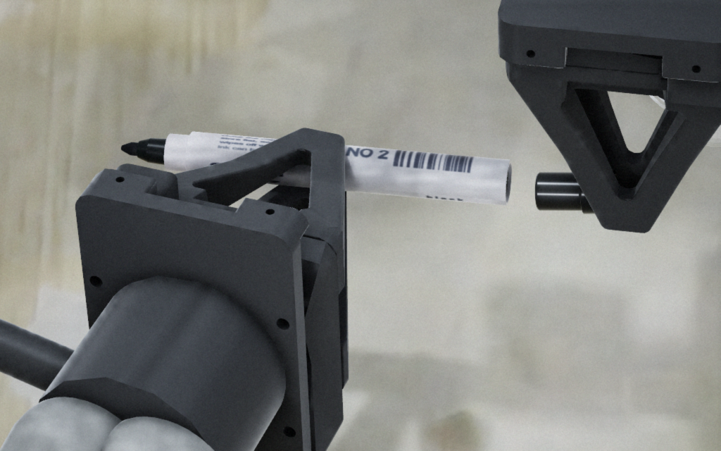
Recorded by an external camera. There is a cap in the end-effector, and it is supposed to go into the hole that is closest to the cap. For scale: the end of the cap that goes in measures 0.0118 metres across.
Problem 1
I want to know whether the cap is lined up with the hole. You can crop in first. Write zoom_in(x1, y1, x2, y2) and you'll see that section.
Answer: zoom_in(500, 120, 620, 240)
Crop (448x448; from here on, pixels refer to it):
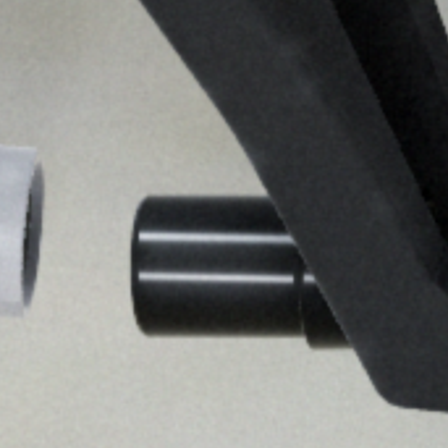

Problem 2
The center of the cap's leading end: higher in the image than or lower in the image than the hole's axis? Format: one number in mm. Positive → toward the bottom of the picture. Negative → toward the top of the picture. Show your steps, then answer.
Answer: Leading end at [141, 266], hole at [33, 234]
Gap along the axis ≈ 8.7 mm
Pushed straight in, it lands at [36, 256]
Its miss has a component of 21.8 px toward the bottom of the picture
Scale that way ≈ 12.17 px/mm
Offset = 21.8 / 12.17 = 1.8 mm
Answer: 1.8

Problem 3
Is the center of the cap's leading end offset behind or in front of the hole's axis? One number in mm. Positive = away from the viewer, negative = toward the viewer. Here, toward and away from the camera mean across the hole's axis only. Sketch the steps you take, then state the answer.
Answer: Leading end at [141, 266], hole at [33, 234]
Gap along the axis ≈ 8.7 mm
Pushed straight in, it lands at [36, 256]
Its miss has a component of 5.2 px away from the viewer
Scale that way ≈ 1.39 px/mm
Offset = 5.2 / 1.39 = 3.7 mm
Answer: 3.7

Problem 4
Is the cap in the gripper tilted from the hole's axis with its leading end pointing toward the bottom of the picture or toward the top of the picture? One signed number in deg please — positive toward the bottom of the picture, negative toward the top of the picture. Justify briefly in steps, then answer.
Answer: Leading end at [141, 266]
10 mm back along its center line: [261, 266]
If it were straight, that would be at [262, 277]
The difference has a component of 10.8 px toward the top of the picture
At about 12.2 px/mm, that's 10.8 / 12.2 = 0.9 mm
Its back end leans asin(0.9 / 10) = 5° that way, so its leading end points toward the bottom of the picture
Answer: 5

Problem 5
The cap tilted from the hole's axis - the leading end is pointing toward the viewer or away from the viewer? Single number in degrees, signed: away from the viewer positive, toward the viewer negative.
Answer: 4

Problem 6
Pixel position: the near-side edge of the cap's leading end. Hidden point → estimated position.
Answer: [128, 265]

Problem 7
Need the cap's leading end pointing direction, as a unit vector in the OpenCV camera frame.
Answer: [-0.97, 0.00, 0.24]

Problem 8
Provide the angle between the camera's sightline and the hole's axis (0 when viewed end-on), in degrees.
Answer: 83

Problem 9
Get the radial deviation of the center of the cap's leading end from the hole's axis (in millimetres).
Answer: 4.2
